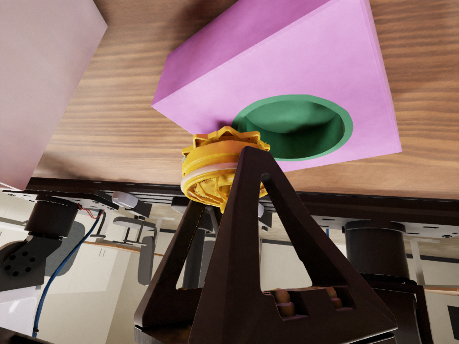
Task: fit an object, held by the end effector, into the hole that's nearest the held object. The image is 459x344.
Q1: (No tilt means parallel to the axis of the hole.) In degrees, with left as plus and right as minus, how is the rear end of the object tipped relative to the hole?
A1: -11°
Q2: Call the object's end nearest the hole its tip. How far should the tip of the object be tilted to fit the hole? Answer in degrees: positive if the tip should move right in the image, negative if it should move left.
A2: +11°
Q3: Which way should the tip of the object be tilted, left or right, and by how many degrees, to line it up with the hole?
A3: Right, 11 degrees
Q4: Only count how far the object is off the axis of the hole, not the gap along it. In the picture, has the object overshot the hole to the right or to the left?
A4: It has overshot to the left.
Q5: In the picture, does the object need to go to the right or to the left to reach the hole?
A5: It needs to go to the right.
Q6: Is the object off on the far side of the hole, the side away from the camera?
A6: Yes
